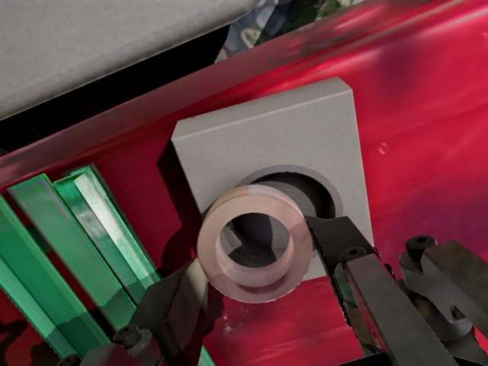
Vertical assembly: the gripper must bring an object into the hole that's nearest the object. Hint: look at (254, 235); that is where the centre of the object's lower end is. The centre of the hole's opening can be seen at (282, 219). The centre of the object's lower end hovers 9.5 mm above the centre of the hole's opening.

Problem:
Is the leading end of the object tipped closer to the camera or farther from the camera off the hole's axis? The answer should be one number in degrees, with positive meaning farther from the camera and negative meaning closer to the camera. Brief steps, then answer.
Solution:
Leading end at (254, 235)
10 mm back along its center line: (254, 243)
If it were straight, that would be at (256, 250)
The difference has a component of 6.2 px closer to the camera
At about 2.12 px/mm, that's 6.2 / 2.12 = 2.9 mm
Its rear end leans asin(2.9 / 10) = 17° that way, so its leading end points farther from the camera
=> 17
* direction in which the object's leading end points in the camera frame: [0.03, -0.20, 0.98]
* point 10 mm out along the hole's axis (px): (285, 233)
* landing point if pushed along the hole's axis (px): (253, 222)
